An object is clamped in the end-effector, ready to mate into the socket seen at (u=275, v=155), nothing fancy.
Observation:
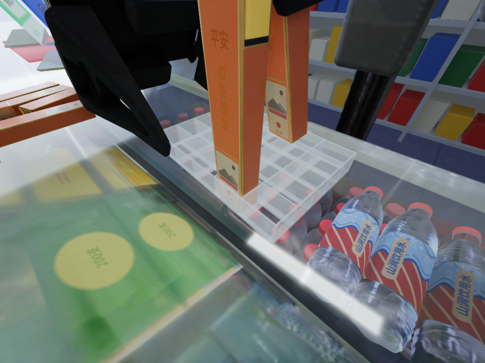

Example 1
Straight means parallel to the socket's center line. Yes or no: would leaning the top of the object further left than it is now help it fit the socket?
no

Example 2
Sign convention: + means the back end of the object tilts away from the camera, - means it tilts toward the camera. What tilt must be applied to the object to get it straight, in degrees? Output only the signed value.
+8

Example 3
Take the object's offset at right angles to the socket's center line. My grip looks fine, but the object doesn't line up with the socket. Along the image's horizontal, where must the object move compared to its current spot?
To the left of it.

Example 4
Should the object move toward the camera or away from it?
toward

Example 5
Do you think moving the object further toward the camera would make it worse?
No

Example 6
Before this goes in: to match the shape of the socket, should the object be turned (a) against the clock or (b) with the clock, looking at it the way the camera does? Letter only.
a

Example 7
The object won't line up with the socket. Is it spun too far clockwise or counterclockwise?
It's spun 9° too far clockwise.

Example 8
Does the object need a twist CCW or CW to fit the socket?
It needs a 9° twist CCW.
